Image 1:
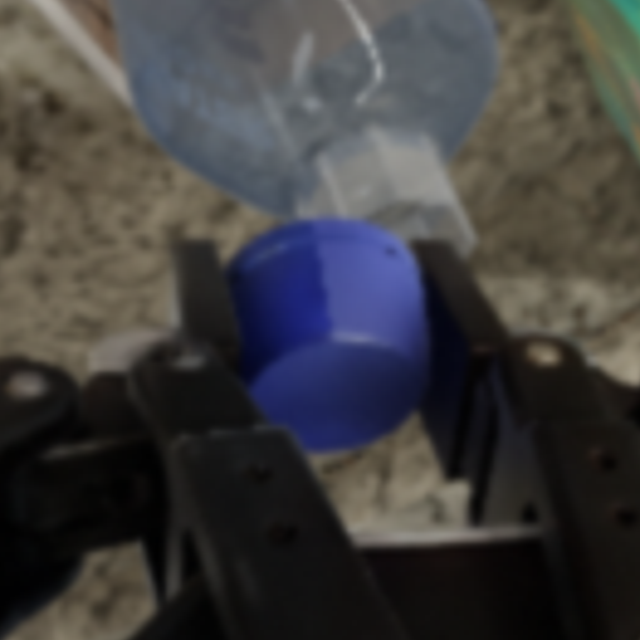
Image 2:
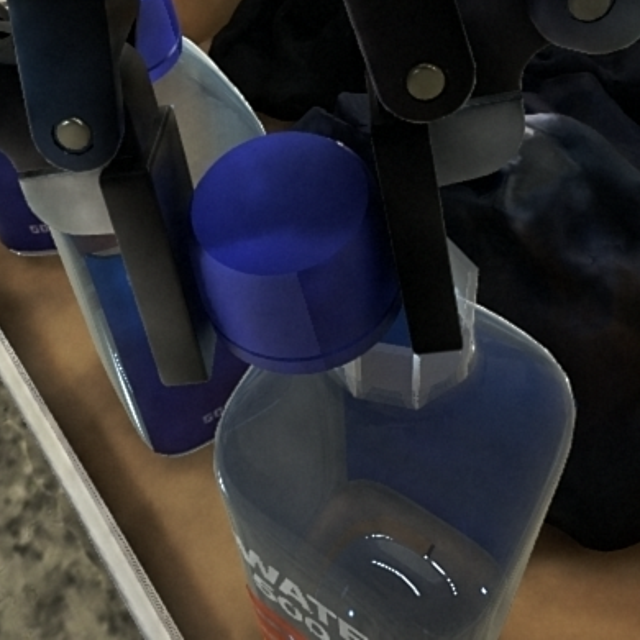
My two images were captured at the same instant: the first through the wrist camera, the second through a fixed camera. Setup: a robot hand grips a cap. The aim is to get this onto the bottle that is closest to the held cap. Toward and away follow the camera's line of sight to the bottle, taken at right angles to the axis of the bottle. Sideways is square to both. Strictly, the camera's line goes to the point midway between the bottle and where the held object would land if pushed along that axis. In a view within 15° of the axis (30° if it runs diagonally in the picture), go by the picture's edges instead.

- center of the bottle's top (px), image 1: (399, 254)
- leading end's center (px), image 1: (316, 290)
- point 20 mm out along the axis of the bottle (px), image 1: (436, 349)
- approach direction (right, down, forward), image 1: [-0.10, -0.67, 0.73]
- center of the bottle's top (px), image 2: (396, 283)
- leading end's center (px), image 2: (304, 283)
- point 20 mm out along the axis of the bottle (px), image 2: (396, 205)
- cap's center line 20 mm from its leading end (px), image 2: (279, 205)
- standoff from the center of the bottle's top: 0.45 cm
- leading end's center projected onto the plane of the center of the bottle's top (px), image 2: (306, 299)
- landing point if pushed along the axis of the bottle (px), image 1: (310, 269)
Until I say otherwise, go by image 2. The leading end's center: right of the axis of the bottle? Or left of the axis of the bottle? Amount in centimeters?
left, 1.44 cm
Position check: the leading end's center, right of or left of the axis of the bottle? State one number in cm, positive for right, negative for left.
-1.44
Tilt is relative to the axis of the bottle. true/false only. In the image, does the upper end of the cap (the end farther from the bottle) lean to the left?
true
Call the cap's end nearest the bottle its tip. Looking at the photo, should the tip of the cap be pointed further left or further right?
It should be pointed further left.
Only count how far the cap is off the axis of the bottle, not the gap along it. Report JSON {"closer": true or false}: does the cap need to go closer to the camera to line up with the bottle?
{"closer": false}
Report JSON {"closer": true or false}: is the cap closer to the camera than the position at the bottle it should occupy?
{"closer": true}
